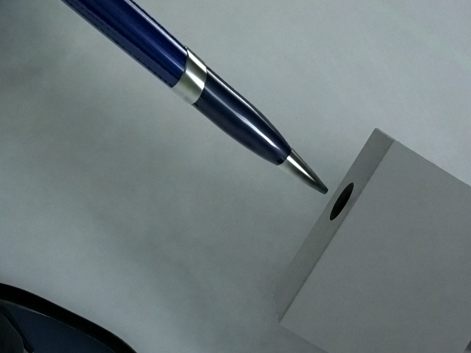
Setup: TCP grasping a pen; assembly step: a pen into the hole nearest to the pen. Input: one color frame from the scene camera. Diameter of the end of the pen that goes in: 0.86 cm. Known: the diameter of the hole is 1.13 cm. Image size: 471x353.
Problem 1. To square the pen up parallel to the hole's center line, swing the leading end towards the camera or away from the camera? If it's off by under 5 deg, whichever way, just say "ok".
Towards
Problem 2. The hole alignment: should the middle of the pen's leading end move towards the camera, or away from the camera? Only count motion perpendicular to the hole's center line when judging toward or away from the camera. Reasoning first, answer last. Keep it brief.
Leading end at (325, 191), hole at (341, 201)
Gap along the axis ≈ 3.6 mm
Pushed straight in, it lands at (337, 198)
Its miss has a component of 5.2 px away from the camera
Scale that way ≈ 0.84 px/mm
Offset = 5.2 / 0.84 = 6.2 mm
=> Towards
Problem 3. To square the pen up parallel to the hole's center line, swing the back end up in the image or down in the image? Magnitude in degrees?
8 deg down
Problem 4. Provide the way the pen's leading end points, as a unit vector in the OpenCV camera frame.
[0.71, 0.61, 0.35]
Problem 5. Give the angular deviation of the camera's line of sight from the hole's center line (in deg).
77
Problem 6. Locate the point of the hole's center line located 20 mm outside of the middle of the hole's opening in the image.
(276, 161)
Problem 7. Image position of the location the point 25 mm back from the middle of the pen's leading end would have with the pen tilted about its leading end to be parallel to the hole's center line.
(245, 143)
